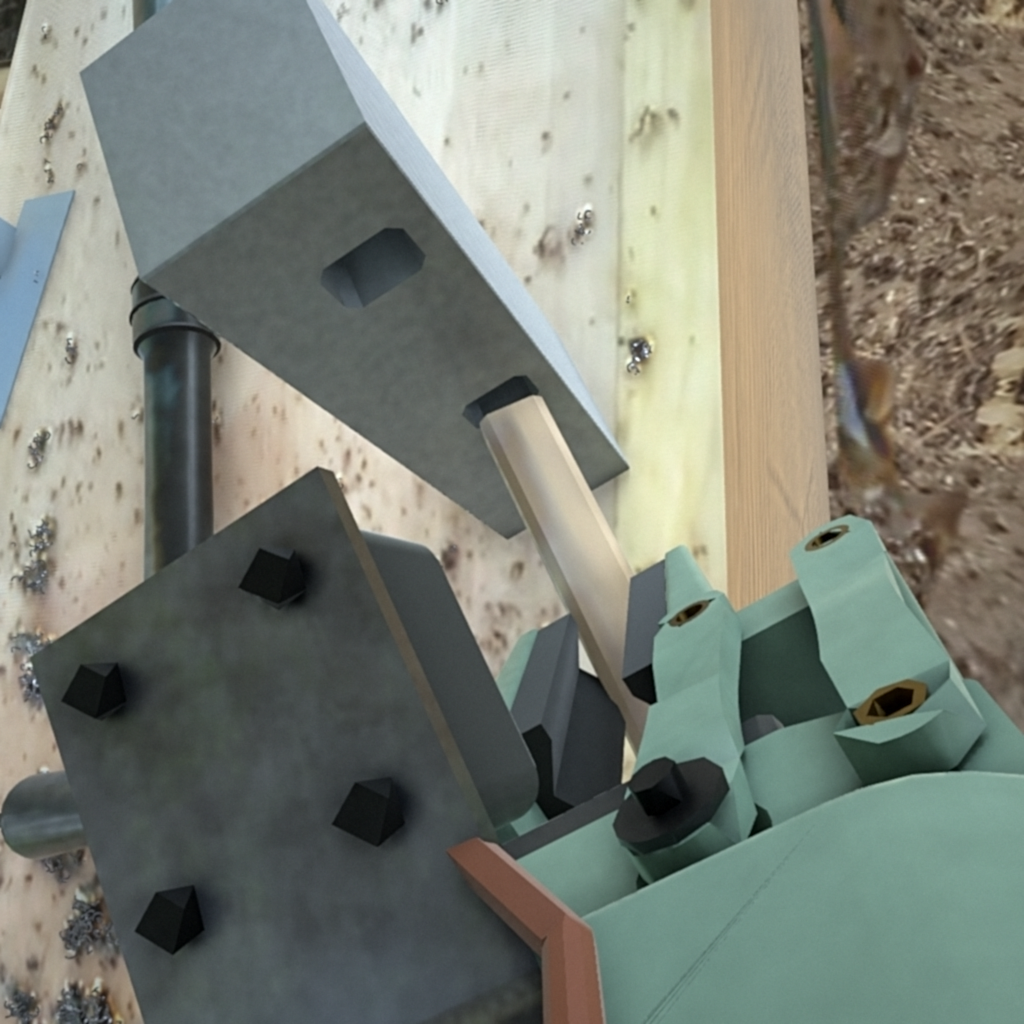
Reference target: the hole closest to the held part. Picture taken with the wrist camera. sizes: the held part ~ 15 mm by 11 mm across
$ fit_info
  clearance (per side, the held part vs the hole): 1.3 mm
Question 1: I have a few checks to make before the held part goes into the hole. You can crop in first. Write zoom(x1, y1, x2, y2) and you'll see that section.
zoom(270, 190, 680, 600)
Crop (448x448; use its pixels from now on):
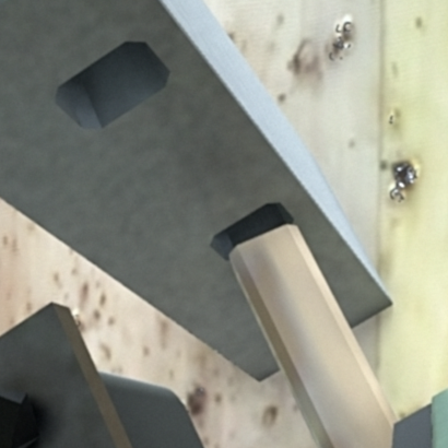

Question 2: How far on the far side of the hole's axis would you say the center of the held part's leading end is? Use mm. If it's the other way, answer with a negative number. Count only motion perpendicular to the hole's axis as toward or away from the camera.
-3.7

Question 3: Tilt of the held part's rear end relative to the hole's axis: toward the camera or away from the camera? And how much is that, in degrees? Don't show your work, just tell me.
0°

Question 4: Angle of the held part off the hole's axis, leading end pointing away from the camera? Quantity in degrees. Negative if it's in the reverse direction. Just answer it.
0

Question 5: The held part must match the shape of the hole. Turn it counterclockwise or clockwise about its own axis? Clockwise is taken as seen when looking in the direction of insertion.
Counterclockwise

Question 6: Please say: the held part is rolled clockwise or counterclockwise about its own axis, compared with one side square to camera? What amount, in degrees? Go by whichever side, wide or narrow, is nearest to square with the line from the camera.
7° clockwise
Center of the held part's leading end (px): [264, 248]
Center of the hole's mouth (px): [252, 232]
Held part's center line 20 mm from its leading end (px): [303, 327]
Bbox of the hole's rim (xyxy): [204, 197, 298, 264]
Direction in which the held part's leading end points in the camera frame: [-0.39, -0.82, 0.42]
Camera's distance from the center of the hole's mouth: 21.7 cm
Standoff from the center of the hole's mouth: 7.2 mm
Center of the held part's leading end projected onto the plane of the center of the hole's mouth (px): [251, 222]
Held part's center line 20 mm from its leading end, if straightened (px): [303, 327]
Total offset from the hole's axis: 3.8 mm
